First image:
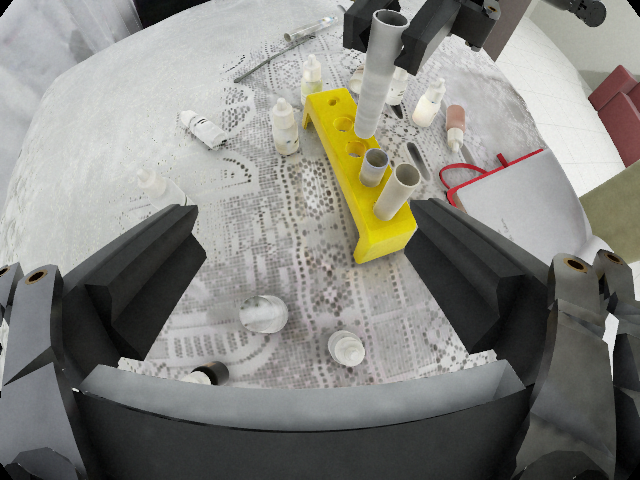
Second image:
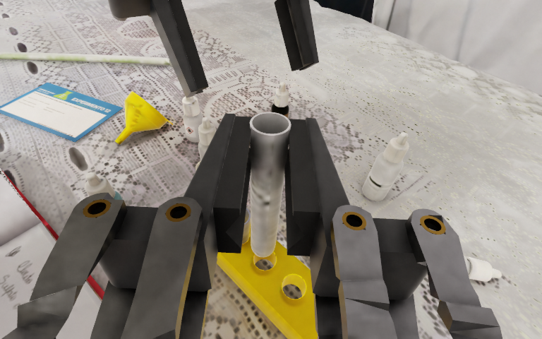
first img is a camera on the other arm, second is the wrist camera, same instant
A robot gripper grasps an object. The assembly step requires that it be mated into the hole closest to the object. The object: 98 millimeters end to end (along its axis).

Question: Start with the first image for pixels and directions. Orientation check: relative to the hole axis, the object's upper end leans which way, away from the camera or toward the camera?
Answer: toward

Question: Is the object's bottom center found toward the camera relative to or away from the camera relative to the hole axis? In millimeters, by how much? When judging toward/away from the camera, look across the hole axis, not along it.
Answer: 2 mm away

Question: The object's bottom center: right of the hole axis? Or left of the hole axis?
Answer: right
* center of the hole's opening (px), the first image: [355, 148]
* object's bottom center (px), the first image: [363, 132]
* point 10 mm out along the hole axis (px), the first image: [357, 141]
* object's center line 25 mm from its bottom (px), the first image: [369, 111]
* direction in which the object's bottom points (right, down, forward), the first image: [0.00, 0.21, 0.98]
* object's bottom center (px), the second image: [262, 249]
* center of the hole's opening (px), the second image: [264, 258]
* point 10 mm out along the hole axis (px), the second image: [265, 252]
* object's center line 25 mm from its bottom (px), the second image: [264, 226]
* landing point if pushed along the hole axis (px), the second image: [261, 262]
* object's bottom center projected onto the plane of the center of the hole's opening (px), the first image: [359, 148]

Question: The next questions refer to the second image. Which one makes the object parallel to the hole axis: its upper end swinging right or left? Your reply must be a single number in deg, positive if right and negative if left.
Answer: 0.7

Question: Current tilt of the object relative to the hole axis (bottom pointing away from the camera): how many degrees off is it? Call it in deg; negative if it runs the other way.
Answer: -3.7

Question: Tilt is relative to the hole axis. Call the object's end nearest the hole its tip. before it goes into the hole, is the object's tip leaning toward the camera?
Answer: yes
